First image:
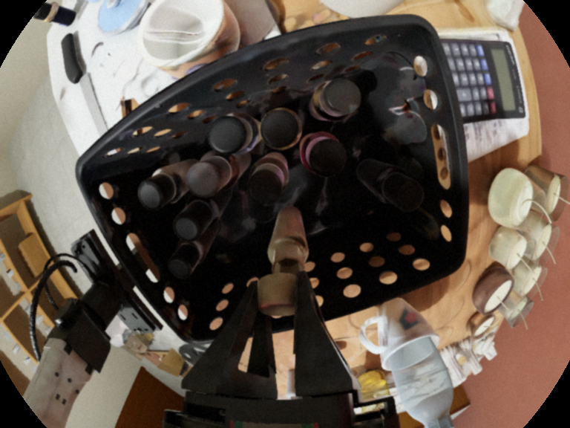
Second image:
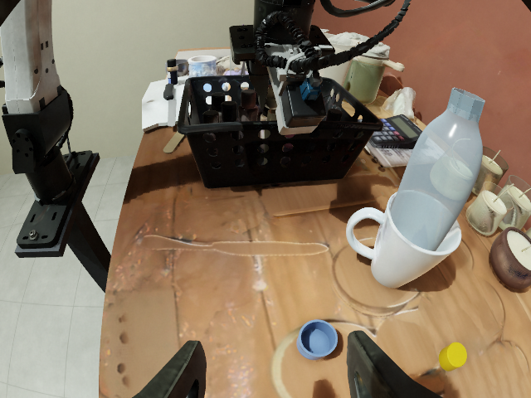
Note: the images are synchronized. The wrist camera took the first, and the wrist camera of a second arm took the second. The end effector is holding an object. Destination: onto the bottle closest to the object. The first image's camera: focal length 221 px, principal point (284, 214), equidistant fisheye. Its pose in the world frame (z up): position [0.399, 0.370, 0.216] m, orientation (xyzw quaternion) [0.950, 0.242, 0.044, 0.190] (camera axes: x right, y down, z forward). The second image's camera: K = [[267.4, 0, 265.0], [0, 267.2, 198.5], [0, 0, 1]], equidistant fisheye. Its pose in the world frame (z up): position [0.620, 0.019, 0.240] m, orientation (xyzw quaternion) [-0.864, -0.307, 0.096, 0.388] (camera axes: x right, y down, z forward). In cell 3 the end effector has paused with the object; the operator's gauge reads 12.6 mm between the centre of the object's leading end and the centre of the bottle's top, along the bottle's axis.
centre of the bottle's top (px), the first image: (288, 269)
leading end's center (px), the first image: (279, 281)
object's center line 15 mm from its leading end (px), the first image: (280, 303)
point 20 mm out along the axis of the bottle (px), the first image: (288, 289)
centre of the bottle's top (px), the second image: (276, 111)
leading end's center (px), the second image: (273, 102)
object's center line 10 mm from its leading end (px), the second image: (273, 96)
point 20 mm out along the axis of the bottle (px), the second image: (277, 97)
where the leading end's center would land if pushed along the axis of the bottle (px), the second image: (272, 110)
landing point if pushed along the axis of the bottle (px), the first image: (279, 269)
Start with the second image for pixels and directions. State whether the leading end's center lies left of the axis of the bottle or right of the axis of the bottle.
left
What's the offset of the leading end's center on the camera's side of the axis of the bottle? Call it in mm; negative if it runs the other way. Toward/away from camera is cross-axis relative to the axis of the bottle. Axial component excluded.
-0.4
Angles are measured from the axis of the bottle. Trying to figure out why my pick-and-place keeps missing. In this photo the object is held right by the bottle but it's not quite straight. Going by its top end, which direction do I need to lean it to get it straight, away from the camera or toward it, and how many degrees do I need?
Away from the camera, 25°
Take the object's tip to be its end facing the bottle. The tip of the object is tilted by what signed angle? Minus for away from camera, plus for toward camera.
-25°
